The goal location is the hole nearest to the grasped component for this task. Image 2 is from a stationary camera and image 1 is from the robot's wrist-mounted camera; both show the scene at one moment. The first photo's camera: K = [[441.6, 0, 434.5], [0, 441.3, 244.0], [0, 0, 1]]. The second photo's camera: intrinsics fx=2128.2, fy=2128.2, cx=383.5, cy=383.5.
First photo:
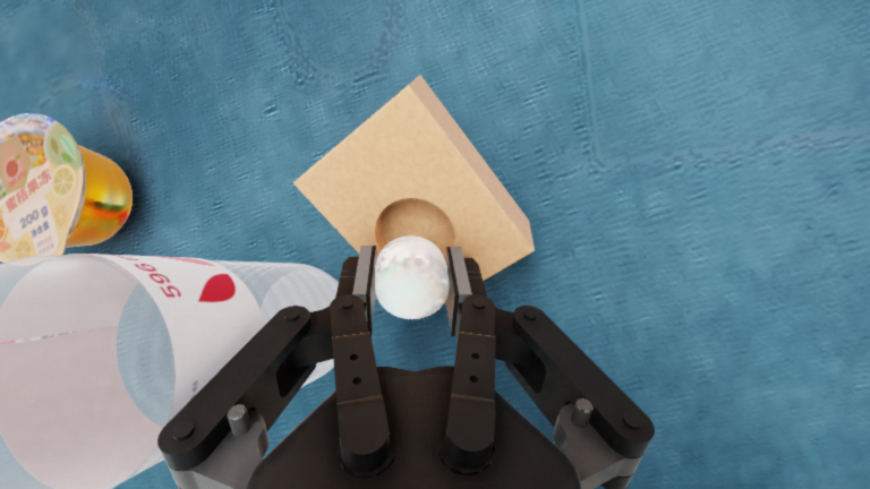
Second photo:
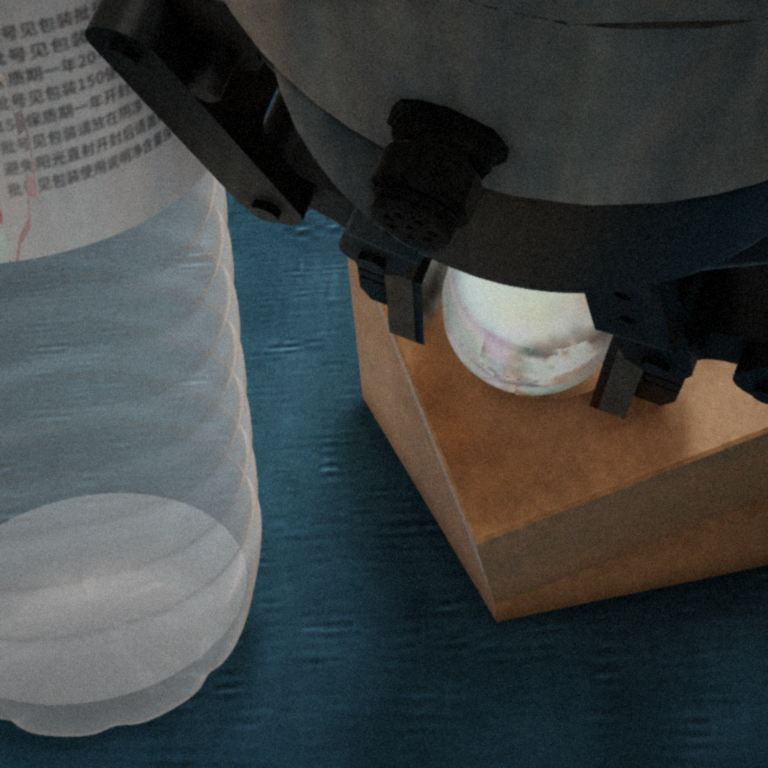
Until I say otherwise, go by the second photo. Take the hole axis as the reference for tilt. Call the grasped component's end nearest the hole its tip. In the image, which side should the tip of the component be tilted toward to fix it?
Right
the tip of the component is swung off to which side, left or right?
left
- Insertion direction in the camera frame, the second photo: [0.15, 0.40, 0.90]
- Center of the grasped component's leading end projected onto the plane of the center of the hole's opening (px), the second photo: (535, 347)
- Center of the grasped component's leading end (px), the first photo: (410, 267)
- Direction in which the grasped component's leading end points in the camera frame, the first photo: [-0.08, -0.43, 0.90]
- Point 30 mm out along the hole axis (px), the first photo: (403, 268)
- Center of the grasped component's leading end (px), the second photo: (529, 314)
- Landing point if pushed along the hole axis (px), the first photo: (415, 252)
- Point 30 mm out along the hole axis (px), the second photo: (536, 229)
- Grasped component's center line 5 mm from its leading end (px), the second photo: (532, 302)
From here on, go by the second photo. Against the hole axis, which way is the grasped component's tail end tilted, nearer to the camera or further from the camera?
Nearer
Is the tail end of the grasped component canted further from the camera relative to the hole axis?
No
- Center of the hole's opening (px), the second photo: (549, 304)
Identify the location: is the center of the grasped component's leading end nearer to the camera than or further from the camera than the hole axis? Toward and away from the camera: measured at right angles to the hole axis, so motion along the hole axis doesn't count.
Nearer
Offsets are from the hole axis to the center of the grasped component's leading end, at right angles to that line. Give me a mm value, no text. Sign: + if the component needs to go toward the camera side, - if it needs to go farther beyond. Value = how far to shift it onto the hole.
-8.0
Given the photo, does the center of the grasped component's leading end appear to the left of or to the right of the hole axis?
Left
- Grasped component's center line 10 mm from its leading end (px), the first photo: (411, 278)
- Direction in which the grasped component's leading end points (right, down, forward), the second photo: [-0.04, 0.39, 0.92]
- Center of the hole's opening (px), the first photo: (414, 236)
